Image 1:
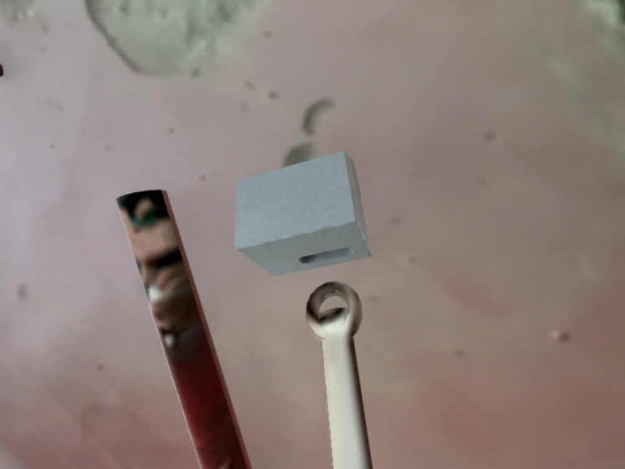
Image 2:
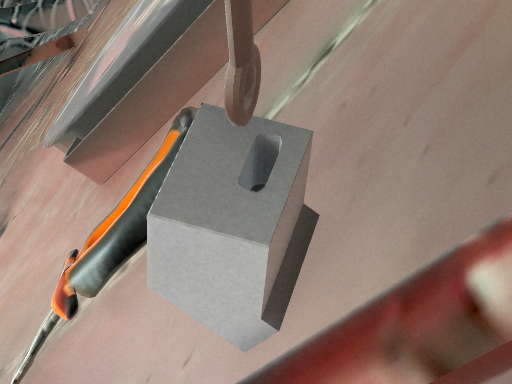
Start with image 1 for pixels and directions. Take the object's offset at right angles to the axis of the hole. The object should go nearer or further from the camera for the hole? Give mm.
Further, 7 mm.
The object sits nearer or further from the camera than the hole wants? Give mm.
Nearer, 7 mm.
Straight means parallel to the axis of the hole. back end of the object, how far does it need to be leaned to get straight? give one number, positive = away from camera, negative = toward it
+7°
